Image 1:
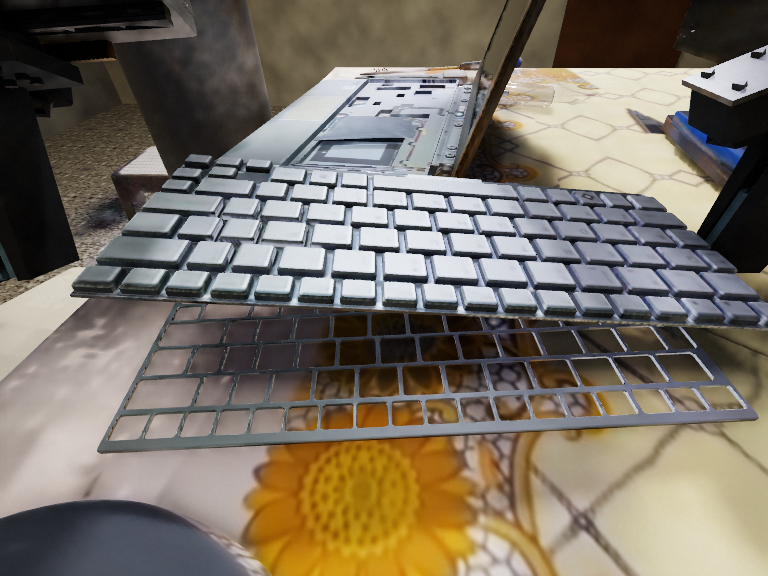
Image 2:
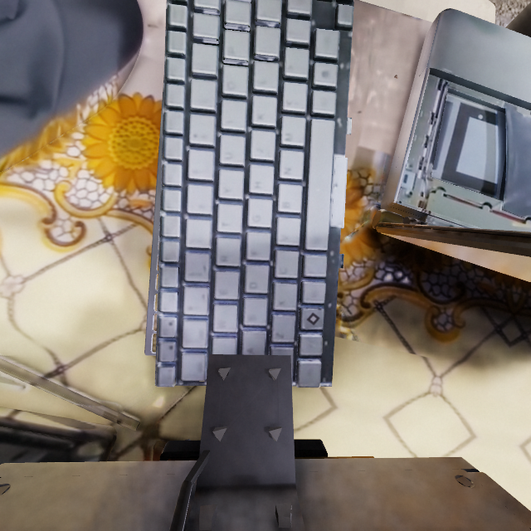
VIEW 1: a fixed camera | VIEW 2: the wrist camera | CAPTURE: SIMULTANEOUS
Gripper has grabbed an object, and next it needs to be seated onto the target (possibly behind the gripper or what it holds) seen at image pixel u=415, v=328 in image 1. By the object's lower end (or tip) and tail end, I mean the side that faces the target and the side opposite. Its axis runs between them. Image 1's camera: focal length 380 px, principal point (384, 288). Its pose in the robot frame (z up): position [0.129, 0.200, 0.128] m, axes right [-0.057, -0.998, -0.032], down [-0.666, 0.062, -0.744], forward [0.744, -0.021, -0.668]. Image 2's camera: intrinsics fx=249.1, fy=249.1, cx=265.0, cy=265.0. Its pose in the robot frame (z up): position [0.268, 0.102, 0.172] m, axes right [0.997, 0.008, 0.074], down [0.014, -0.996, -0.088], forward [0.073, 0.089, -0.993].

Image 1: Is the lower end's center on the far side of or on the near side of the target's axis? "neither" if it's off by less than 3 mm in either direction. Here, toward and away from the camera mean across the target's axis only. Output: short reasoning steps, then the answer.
Image 1: lower end at (440, 230), target at (415, 328)
Image 2: lower end at (257, 171), target at (231, 182)
Let g be the gap along the axis, d the offset away from image 1's camera, and s the offset to the right in image 1
s ≈ 9.0 mm
In image 1 it looks 44.8 mm out along the axis: 0.67 g + 0.74 d - 0.03 s = 44.8
In image 2 it looks 16.2 mm across the axis (right is positive): 0.94 d - 0.34 s = 16.2
Solving: g = 44.6 mm, d = 20.5 mm
So: far side
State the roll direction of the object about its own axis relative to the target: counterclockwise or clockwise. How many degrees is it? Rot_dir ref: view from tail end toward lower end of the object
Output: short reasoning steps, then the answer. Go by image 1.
Across its lower end, its midline runs from (146, 210) to (700, 248)
Matched to the target, that would run from (145, 211) to (698, 246)
So it's rolled about 0°
So: 0°
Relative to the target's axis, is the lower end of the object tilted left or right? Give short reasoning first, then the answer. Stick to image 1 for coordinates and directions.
Lower end at (440, 230)
10 mm back along its center line: (445, 211)
If it were straight, that would be at (442, 211)
The difference has a component of 2.9 px right
At about 2.31 px/mm, that's 2.9 / 2.31 = 1.3 mm
Its tail end leans asin(1.3 / 10) = 7° that way, so its lower end points left
So: left
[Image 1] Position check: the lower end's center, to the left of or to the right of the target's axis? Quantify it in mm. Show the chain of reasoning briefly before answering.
Lower end at (440, 230), target at (415, 328)
Gap along the axis ≈ 44.7 mm
Pushed straight on, it lands at (435, 301)
Its miss has a component of 17.5 px right
Scale that way ≈ 1.96 px/mm
Offset = 17.5 / 1.96 = 8.9 mm
So: right, 8.9 mm
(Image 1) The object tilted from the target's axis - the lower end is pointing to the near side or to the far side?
near side
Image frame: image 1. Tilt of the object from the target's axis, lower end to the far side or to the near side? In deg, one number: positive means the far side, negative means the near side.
-2
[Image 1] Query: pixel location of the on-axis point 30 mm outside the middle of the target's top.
(417, 283)
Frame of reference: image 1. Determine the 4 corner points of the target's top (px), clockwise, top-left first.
(191, 270), (620, 249), (764, 419), (92, 453)
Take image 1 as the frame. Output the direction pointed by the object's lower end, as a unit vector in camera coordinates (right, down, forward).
[-0.10, 0.75, 0.66]
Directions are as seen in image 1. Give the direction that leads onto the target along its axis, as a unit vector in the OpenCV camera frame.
[0.03, 0.74, 0.67]
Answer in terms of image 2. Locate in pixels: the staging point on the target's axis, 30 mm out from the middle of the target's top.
(228, 162)
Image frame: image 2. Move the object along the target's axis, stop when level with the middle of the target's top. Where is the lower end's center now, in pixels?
(255, 198)
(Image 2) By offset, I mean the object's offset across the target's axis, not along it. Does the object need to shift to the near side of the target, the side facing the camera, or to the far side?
far
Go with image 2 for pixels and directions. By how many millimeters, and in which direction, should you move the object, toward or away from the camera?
13.5 mm away from the camera
